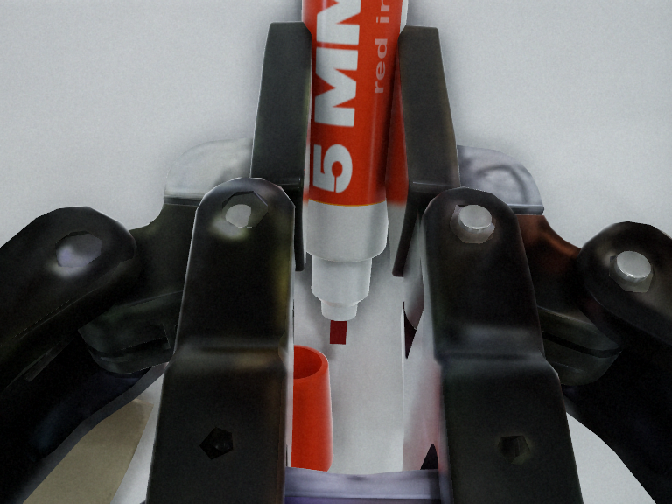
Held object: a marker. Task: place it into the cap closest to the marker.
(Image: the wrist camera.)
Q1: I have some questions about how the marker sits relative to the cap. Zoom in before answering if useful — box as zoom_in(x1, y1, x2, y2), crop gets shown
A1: zoom_in(170, 150, 440, 420)
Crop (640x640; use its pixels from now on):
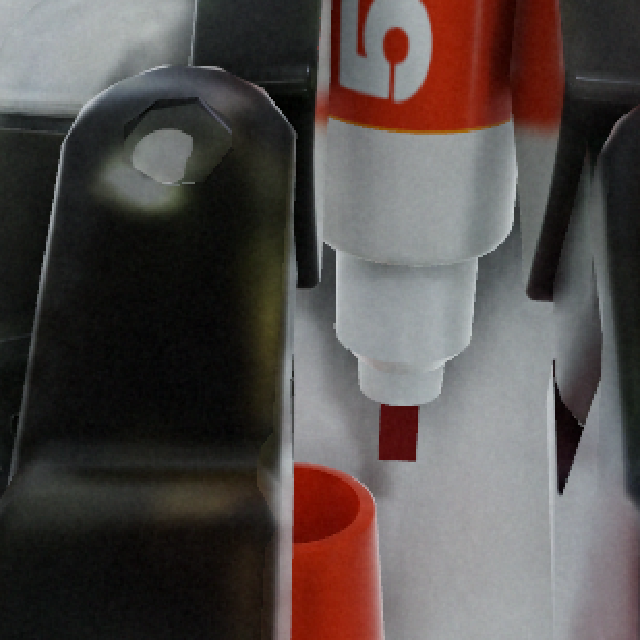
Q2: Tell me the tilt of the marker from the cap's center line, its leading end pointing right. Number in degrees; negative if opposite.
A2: 0
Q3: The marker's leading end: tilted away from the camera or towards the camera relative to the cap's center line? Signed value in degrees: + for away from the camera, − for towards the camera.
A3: 0
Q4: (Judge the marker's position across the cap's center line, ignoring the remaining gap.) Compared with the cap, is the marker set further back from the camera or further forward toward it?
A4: Further back
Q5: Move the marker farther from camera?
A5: No
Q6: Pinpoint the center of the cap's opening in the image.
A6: (288, 503)
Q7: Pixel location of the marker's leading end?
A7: (397, 451)
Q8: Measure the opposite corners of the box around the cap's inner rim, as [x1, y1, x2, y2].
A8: [216, 467, 359, 543]
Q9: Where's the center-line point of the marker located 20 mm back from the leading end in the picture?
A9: (408, 232)
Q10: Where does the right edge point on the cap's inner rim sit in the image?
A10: (360, 505)
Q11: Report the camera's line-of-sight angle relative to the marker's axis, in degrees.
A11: 60
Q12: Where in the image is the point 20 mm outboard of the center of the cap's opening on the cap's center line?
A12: (291, 286)
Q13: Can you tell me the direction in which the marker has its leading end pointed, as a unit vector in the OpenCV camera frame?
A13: [-0.04, 0.92, 0.39]
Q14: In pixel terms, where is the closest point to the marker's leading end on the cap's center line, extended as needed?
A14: (289, 459)
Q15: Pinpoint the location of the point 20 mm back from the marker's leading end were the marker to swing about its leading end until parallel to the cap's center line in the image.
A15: (406, 231)
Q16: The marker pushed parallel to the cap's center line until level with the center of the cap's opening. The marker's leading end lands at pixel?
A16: (395, 495)
